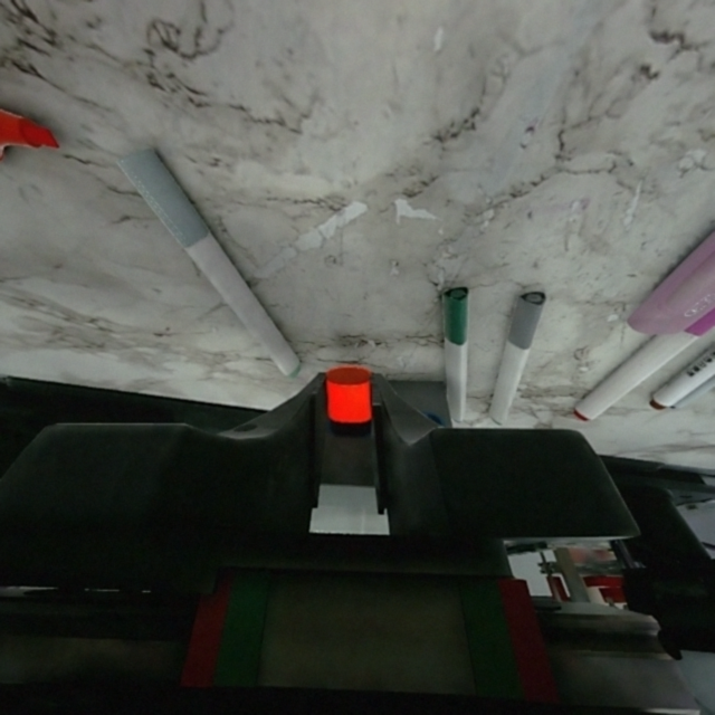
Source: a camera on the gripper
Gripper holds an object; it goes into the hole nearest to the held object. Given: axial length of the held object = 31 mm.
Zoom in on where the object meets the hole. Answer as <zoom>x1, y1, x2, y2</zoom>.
<zoom>280, 340, 400, 460</zoom>
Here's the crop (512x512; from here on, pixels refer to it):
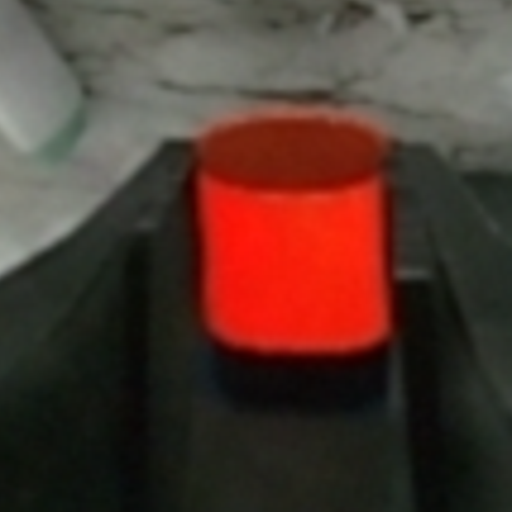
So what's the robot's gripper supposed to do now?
Tilt the object's rear end 7° toward the camera, pivoting on its leading end. Shift the object 4 mm toward the camera. Then push it straight in.
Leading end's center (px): (302, 303)
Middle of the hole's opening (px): (304, 354)
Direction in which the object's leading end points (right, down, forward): [0.03, 0.76, 0.65]
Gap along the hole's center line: 9 mm
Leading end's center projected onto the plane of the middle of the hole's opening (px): (304, 333)
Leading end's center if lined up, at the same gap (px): (302, 324)
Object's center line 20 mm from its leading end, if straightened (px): (295, 223)
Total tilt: 7°
